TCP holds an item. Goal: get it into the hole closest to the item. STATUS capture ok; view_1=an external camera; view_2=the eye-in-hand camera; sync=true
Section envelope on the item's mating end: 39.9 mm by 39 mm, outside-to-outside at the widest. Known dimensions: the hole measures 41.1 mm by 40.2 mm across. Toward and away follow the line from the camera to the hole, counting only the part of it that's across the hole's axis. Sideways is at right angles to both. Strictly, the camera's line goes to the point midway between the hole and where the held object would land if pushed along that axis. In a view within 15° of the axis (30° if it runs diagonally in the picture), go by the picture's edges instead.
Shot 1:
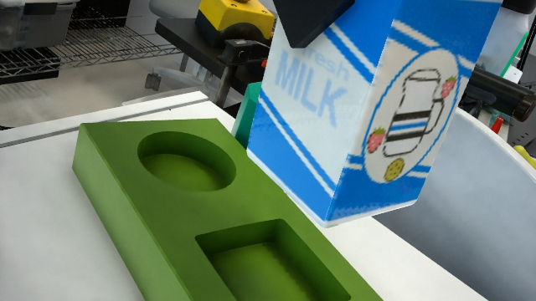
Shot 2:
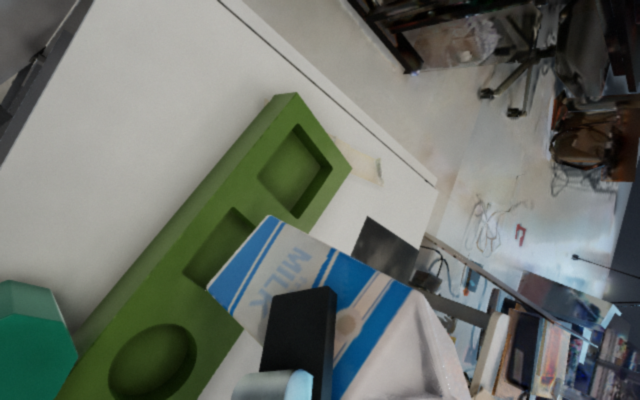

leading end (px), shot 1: (328, 180)
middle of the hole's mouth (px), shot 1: (272, 267)
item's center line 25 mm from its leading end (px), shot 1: (352, 107)
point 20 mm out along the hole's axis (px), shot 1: (294, 221)
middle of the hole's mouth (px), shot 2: (233, 259)
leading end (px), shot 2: (262, 271)
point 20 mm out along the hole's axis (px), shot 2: (254, 269)
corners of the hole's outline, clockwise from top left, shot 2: (232, 205), (279, 247), (235, 310), (179, 273)
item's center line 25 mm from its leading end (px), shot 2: (295, 296)
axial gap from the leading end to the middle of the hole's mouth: 35.3 mm
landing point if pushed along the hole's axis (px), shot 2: (224, 252)
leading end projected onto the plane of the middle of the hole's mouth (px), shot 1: (288, 262)
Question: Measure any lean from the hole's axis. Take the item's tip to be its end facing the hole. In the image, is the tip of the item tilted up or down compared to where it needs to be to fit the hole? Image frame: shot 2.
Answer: up
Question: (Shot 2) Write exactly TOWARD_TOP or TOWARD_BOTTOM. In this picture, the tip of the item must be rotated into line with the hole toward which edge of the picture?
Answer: TOWARD_BOTTOM
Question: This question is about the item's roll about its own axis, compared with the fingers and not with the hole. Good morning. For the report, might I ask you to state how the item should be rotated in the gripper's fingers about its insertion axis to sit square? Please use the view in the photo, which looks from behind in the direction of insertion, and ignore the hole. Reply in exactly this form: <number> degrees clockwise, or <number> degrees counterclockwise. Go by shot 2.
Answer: 2 degrees counterclockwise
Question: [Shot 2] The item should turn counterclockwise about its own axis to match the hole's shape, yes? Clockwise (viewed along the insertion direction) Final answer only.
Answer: yes
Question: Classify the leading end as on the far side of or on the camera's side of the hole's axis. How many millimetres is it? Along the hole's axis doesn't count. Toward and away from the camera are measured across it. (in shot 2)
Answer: 6.9 mm to the camera's side
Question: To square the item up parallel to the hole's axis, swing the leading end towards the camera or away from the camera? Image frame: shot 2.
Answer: away
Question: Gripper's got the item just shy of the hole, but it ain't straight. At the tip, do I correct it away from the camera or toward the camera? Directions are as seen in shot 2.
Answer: Away
